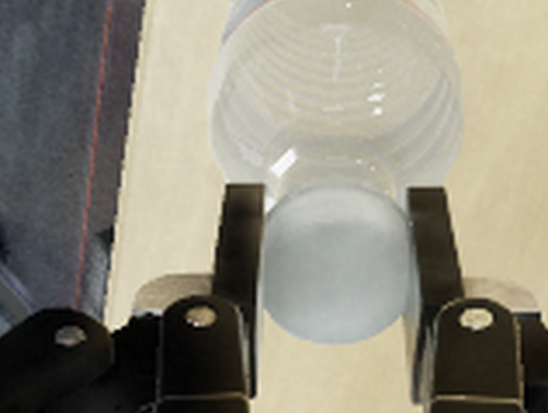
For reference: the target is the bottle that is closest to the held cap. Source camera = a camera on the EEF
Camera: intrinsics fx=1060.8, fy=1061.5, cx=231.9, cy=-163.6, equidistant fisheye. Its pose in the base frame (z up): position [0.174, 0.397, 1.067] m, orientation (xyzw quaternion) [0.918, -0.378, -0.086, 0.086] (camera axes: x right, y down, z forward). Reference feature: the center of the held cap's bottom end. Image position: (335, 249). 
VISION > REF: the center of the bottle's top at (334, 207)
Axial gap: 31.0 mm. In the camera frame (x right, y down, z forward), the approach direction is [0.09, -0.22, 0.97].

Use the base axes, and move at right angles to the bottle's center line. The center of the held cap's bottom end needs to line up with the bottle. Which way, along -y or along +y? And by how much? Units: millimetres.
7.8 mm -y
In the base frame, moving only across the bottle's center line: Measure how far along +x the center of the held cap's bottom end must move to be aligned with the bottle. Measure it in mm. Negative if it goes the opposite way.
-7.7
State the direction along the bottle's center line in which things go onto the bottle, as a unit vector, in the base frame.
[0.00, 0.00, -1.00]
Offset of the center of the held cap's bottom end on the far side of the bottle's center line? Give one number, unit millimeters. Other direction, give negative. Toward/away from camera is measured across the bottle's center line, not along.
-10.9
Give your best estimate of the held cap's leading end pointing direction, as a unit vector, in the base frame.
[-0.05, -0.04, -1.00]
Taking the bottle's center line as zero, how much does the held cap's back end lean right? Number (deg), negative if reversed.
1
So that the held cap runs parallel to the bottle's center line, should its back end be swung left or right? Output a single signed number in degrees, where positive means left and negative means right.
1
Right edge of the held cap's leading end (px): (416, 248)
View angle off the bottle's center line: 33 degrees
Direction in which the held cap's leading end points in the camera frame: [0.08, -0.16, 0.98]
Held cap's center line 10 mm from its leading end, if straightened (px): (335, 282)
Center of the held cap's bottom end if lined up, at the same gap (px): (333, 296)
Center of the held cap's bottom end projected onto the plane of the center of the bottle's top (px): (336, 163)
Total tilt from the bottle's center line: 4 degrees
